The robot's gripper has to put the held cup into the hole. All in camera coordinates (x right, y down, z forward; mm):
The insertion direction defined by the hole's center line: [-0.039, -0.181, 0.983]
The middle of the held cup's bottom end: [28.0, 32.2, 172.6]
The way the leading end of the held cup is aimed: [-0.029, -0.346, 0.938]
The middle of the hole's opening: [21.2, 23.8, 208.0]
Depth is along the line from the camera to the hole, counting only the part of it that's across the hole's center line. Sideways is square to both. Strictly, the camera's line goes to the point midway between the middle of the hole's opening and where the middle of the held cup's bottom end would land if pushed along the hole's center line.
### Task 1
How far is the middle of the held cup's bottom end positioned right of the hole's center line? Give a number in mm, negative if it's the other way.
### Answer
3.9
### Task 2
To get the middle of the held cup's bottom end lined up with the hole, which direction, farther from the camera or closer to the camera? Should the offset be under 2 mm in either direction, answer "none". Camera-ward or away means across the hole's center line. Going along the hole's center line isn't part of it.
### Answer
closer
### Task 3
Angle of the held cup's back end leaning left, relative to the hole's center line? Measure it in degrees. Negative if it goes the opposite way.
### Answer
5
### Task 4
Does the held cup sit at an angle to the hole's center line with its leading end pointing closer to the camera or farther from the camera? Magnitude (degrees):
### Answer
8 degrees closer
